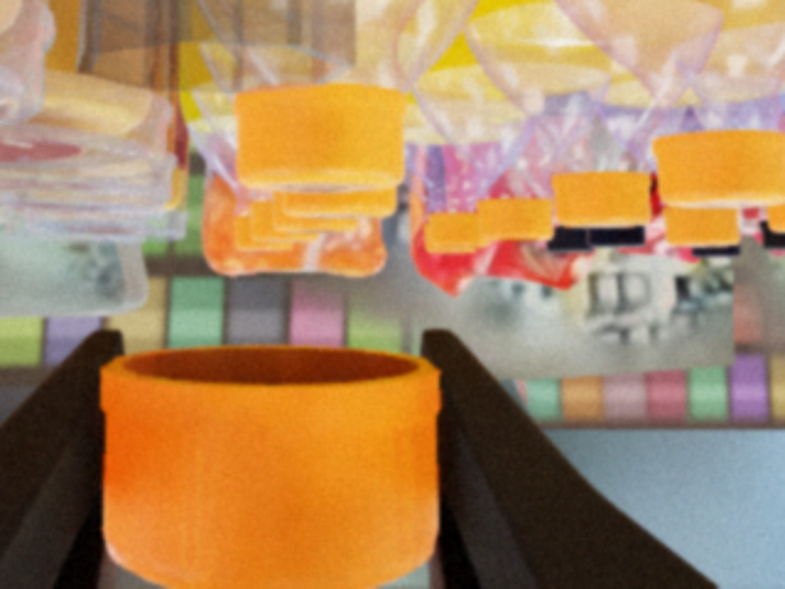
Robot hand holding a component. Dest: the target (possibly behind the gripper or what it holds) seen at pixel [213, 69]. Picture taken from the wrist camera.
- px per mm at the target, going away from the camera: 2.1
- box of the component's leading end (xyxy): [101, 345, 441, 388]
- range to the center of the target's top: 10.1 cm
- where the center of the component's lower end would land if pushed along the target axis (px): [272, 85]
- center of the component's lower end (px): [271, 363]
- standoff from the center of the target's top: 26.4 mm
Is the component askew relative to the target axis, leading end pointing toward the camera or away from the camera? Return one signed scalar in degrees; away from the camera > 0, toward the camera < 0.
-3
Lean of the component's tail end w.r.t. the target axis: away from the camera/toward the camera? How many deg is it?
away, 3°
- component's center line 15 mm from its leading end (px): [270, 536]
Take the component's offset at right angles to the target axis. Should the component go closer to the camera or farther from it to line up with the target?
Closer
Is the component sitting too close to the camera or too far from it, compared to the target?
Too far
